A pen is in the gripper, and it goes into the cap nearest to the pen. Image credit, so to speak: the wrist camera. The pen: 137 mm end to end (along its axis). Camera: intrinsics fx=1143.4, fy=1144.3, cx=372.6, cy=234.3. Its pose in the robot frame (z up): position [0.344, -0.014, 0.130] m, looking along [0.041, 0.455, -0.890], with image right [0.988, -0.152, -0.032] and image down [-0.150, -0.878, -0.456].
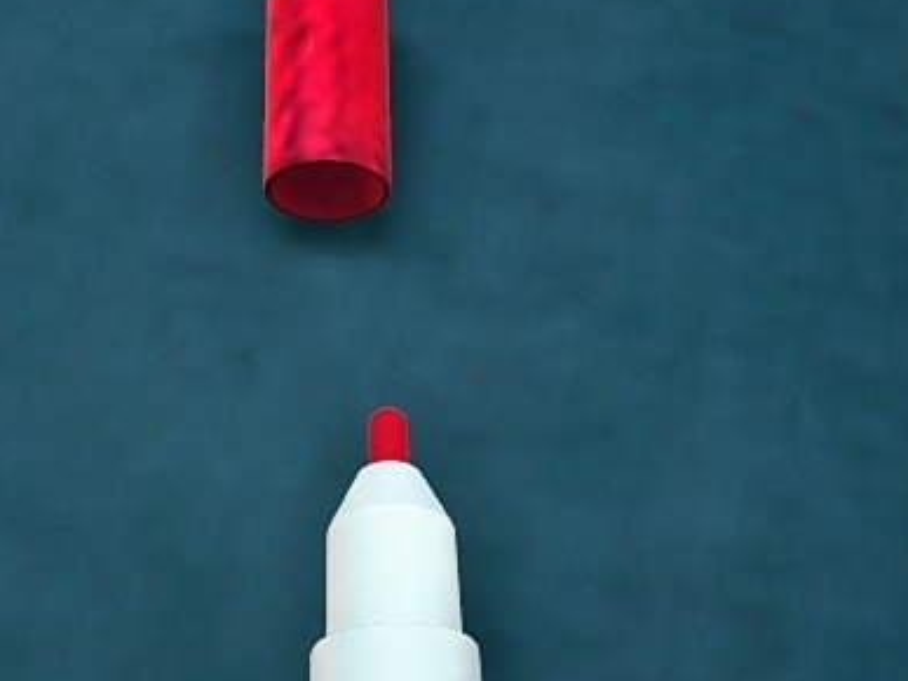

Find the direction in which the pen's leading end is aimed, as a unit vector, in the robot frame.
[0.12, 0.97, -0.22]
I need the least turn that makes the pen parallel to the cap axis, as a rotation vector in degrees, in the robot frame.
[13, -2, 0]
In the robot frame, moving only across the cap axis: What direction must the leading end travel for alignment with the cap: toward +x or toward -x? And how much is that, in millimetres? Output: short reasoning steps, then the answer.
Move to the right ≈ -6.2 mm, along [0.99, -0.13, -0.04]
Move away from the viewer ≈ 12.2 mm, along [-0.04, 0.01, -1.00]
x: -6.2 × 0.99 + 12.2 × -0.04 = -6.6 mm
So: 6.6 mm -x
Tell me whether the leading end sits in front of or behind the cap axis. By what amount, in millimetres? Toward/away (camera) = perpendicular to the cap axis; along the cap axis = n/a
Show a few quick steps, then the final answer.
Leading end at [387, 412], cap at [327, 193]
Gap along the axis ≈ 31.8 mm
Pushed straight in, it lands at [379, 140]
Its miss has a component of 52.3 px toward the viewer
Scale that way ≈ 4.3 px/mm
Offset = 52.3 / 4.3 = 12.2 mm
So: 12.2 mm in front
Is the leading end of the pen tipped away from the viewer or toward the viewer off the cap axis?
away
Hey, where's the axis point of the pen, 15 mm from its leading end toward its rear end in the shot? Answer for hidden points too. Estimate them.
[391, 554]
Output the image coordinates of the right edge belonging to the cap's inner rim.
[383, 192]
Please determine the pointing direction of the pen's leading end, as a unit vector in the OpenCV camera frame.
[-0.02, -0.77, 0.64]
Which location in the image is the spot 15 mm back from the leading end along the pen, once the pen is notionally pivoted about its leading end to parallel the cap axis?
[391, 565]
